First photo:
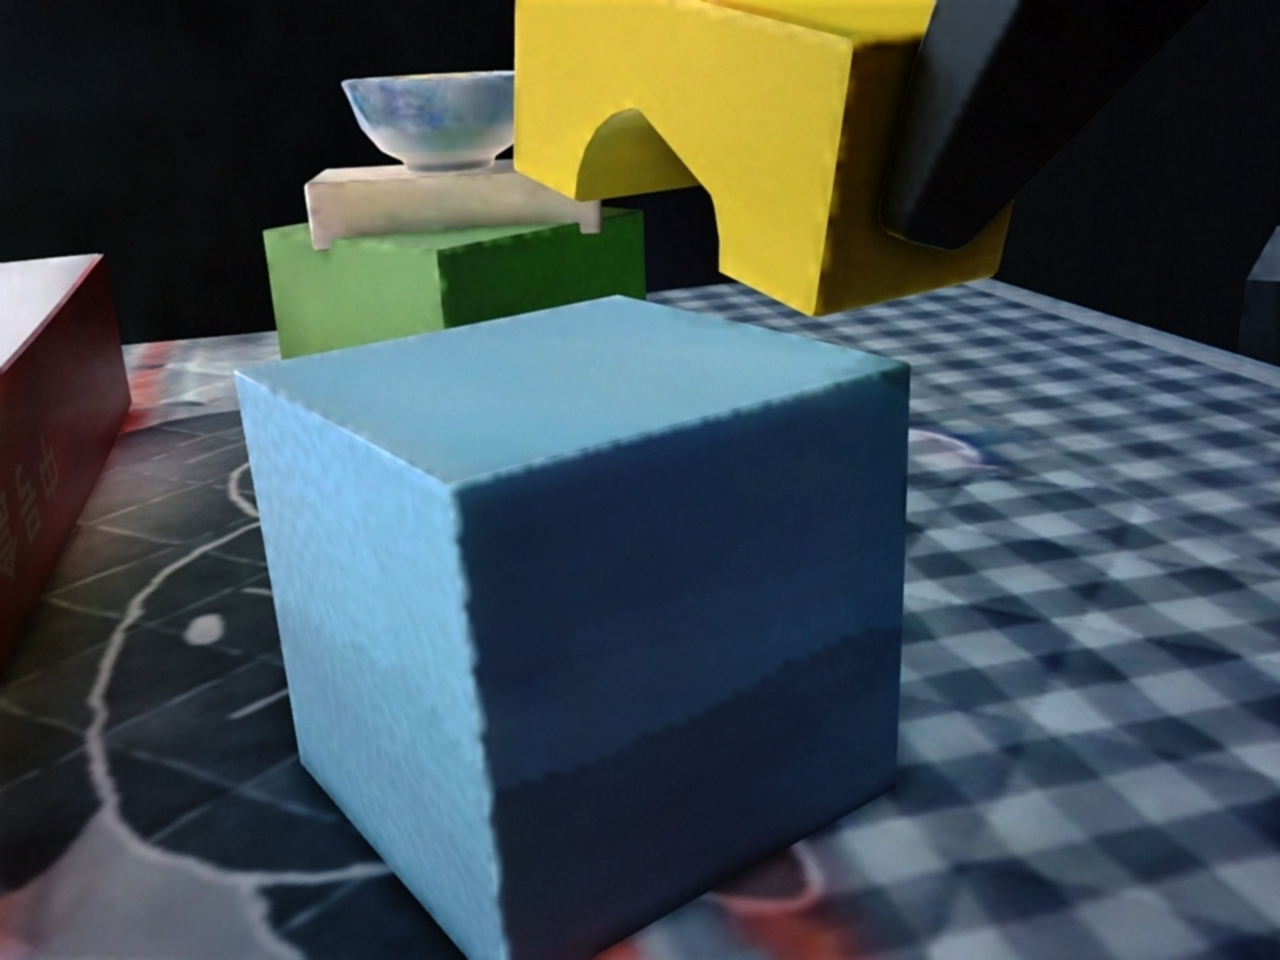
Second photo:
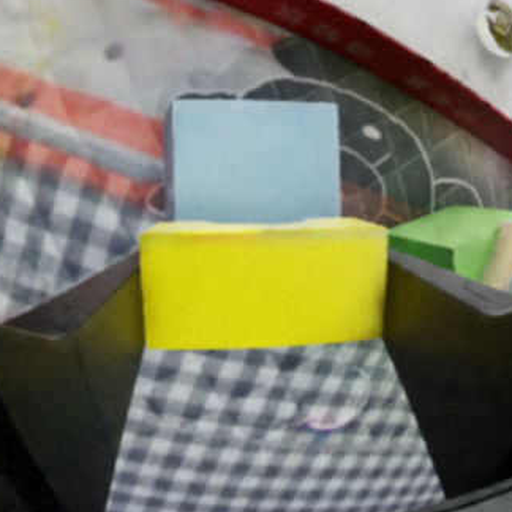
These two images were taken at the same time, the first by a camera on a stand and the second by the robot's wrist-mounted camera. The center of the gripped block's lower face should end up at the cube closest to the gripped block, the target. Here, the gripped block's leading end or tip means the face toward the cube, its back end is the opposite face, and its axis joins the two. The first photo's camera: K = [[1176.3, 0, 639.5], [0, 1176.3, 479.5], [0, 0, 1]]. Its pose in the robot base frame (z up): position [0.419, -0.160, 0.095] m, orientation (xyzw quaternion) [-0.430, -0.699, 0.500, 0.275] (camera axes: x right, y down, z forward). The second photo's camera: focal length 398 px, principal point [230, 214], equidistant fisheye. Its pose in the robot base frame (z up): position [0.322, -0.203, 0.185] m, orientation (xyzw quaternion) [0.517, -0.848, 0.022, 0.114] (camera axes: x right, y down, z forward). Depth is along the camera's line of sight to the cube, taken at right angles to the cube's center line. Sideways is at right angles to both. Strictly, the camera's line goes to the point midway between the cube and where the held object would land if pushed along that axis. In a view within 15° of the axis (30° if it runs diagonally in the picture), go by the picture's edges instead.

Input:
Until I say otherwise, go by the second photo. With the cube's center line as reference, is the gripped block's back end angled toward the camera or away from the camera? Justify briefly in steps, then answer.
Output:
Leading end at [257, 267]
20 mm back along its center line: [264, 284]
If it were straight, that would be at [280, 284]
The difference has a component of 13.4 px toward the camera
At about 3.68 px/mm, that's 13.4 / 3.68 = 3.6 mm
Its back end leans asin(3.6 / 20) = 10° that way, so its leading end points away from the camera
=> Toward
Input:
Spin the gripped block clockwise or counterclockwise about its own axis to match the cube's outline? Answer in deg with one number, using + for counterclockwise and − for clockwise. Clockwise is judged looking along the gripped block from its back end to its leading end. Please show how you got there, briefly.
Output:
Across its leading end, its midline runs from [159, 269] to [352, 263]
Matched to the cube, that would run from [159, 270] to [352, 262]
So it's rolled about 1° clockwise
=> 1
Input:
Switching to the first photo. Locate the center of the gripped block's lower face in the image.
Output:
[734, 220]
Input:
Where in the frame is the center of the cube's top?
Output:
[557, 363]
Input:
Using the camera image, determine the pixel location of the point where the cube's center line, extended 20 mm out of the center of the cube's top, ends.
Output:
[545, 195]
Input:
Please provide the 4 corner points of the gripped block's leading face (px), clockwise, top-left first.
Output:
[509, 171], [681, 151], [1000, 278], [812, 323]
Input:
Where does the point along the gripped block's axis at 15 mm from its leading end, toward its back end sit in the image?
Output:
[747, 95]
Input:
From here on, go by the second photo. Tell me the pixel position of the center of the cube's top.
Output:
[263, 189]
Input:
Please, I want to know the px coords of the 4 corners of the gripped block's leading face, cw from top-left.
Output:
[156, 221], [353, 216], [351, 308], [161, 315]
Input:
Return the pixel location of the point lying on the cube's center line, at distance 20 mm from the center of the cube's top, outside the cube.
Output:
[283, 190]
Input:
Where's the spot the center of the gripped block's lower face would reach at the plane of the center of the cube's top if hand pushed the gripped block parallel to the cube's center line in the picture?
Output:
[245, 258]
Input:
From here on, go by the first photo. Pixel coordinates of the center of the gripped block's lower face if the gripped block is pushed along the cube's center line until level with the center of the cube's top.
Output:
[736, 339]
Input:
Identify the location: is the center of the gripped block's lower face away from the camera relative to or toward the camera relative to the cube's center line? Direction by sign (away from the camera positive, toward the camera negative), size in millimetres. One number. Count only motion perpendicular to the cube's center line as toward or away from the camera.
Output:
8.0
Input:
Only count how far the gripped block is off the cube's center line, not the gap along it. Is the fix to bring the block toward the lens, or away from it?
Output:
Toward the lens, 8.0 mm.
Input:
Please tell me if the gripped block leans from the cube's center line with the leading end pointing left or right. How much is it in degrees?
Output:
6° left
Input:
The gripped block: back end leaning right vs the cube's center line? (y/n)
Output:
Yes
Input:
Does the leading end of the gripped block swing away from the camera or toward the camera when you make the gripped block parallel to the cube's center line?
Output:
Toward
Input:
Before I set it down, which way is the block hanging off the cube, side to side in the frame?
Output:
Right
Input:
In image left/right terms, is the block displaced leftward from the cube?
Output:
No
